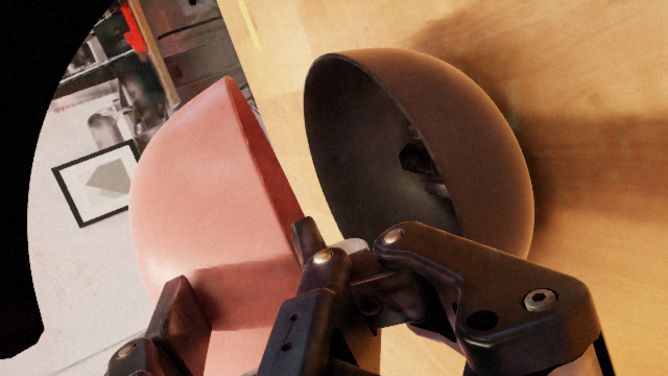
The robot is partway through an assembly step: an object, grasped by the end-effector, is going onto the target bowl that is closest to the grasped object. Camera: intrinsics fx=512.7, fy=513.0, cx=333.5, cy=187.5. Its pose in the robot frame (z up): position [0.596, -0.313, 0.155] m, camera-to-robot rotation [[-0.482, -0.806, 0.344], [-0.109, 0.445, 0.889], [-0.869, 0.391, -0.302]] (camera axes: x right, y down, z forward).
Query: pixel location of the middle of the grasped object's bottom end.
(305, 235)

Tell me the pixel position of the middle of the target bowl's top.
(373, 203)

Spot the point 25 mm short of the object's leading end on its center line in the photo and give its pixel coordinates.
(259, 256)

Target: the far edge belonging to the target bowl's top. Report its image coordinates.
(334, 221)

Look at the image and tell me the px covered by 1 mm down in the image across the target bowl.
1.8

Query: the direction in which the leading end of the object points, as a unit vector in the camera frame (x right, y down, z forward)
[0.91, -0.41, 0.03]

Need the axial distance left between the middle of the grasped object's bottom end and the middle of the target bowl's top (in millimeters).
47.2

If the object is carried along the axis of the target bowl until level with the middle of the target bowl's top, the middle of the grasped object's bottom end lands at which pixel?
(385, 197)

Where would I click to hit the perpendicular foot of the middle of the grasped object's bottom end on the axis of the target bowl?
(298, 239)

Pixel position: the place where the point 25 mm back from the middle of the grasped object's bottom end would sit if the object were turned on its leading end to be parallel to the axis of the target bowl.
(259, 257)

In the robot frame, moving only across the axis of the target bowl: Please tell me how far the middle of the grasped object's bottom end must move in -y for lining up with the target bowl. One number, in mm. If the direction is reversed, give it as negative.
-19.1

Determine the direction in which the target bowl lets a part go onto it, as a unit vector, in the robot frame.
[0.00, 0.00, -1.00]

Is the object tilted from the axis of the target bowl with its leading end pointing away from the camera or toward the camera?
Toward

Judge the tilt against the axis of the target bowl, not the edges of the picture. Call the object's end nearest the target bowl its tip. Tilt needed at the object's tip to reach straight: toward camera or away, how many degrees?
Away, 16°

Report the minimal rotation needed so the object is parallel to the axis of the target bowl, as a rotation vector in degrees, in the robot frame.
[15, -5, 0]

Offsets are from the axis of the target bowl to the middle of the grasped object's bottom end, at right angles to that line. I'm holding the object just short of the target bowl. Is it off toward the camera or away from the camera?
It's off toward the camera.

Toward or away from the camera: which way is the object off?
Toward the camera
